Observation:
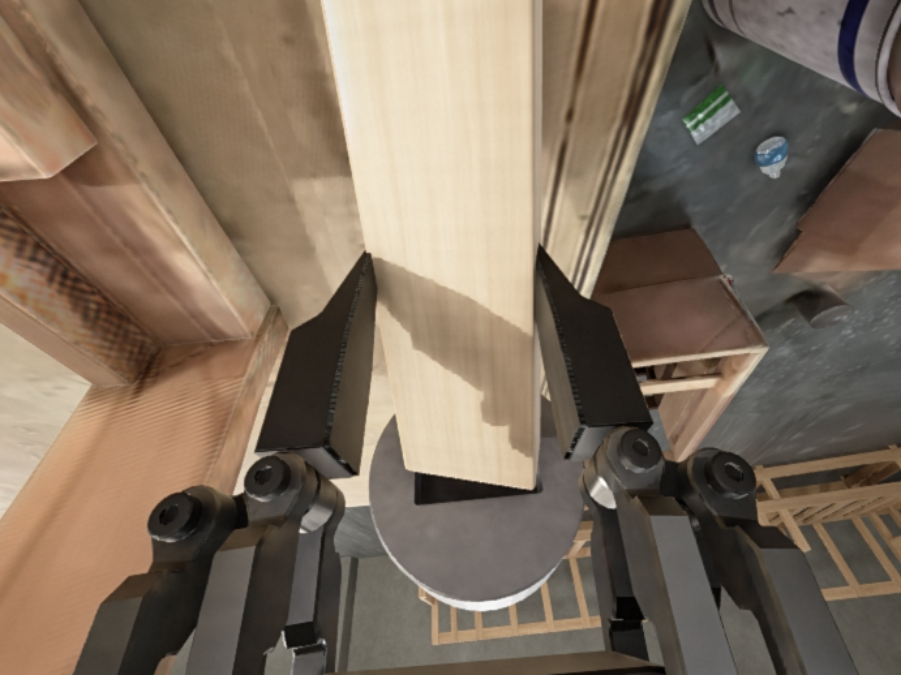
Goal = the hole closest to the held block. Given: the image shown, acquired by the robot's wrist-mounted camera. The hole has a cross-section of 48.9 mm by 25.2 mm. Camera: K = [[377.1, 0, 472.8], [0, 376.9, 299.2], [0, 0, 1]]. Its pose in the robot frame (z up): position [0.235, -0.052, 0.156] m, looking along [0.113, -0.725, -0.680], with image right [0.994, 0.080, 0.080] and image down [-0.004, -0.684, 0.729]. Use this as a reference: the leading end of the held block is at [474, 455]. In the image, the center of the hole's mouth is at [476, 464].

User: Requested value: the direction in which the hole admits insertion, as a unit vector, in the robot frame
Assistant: [0.13, -0.99, 0.00]
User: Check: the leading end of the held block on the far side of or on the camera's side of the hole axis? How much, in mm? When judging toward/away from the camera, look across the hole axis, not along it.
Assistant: 0.0 mm
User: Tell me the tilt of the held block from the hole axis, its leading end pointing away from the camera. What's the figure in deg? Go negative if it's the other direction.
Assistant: -24
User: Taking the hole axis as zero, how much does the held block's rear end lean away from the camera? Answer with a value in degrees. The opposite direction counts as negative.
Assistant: 24
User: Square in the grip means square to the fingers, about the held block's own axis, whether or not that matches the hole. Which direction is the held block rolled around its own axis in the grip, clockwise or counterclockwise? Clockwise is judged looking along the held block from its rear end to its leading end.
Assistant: clockwise
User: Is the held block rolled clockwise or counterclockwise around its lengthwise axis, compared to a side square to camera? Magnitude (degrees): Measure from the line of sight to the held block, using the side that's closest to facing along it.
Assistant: 17 deg clockwise
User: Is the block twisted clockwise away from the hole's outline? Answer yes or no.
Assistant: Yes
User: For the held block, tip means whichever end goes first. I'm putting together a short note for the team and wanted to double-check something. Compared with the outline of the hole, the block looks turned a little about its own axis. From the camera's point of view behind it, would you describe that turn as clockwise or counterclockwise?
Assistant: Clockwise
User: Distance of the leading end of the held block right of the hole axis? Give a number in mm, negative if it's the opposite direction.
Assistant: -0.2
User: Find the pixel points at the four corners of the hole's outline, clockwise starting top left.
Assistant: [415, 439], [531, 428], [543, 492], [413, 505]
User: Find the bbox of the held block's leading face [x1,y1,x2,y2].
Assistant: [404, 426, 540, 491]
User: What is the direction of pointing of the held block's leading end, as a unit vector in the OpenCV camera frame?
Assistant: [0.06, 0.92, 0.39]
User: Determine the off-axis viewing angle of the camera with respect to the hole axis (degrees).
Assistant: 19
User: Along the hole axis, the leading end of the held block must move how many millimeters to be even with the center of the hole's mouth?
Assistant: 9.7 mm
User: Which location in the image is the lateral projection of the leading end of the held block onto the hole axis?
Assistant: [475, 455]
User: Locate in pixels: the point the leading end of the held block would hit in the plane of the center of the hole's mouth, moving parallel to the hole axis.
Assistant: [475, 464]
